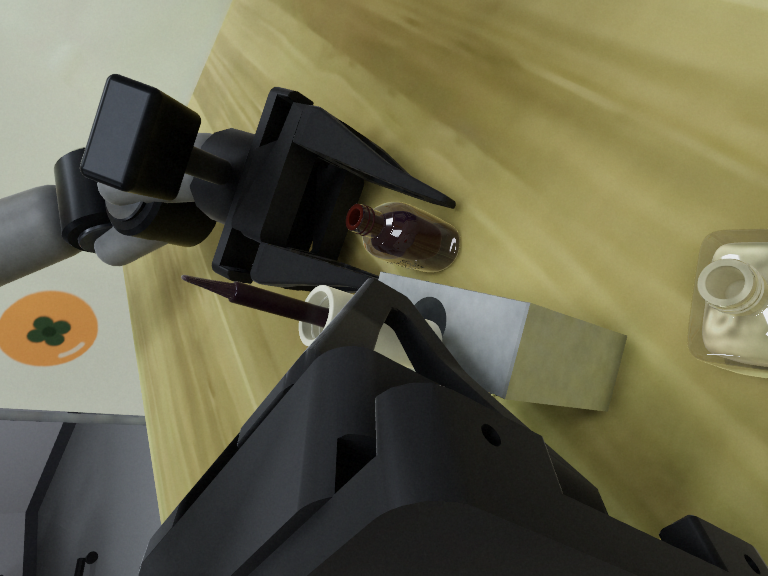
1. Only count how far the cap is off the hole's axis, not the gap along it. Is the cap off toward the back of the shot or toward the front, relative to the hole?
Toward the front

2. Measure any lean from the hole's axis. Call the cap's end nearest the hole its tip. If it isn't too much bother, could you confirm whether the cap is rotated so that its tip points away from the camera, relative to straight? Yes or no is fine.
No

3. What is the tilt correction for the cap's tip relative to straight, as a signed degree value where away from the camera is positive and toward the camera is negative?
+3.6°

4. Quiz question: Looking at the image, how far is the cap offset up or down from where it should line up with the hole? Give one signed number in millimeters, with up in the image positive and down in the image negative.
-6.9 mm

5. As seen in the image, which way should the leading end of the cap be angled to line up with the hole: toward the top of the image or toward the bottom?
top

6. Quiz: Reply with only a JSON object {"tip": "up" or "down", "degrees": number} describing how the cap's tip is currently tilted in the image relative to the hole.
{"tip": "down", "degrees": 2.9}
